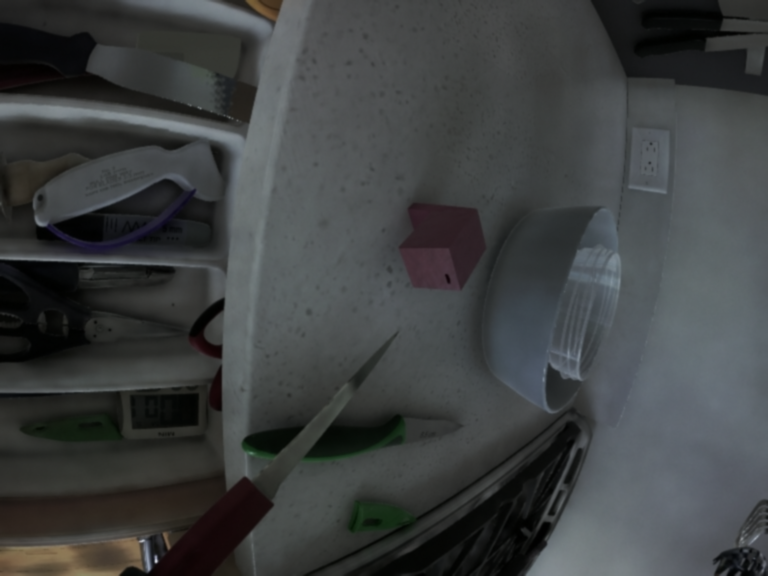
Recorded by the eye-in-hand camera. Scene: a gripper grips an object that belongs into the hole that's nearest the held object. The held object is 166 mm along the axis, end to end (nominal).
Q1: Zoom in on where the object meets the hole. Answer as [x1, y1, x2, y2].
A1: [330, 230, 490, 390]
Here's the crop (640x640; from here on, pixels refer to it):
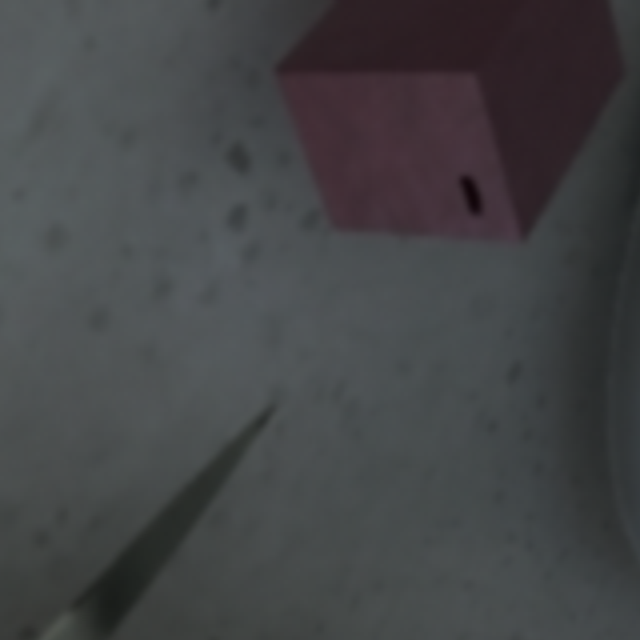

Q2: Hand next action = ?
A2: Tilt the object's tail end 3° to the right, pivoting on its leading end. Move the object 4.4 mm to the right and 5.1 mm nearer to the camera. Then push it straight in.
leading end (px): (276, 401)
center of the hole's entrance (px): (472, 195)
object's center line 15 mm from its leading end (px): (188, 507)
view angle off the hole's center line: 45°
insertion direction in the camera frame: [0.51, -0.60, 0.61]
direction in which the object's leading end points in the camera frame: [0.56, -0.59, 0.58]
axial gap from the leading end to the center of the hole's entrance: 33.3 mm
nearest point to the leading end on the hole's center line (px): (331, 403)
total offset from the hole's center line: 6.7 mm
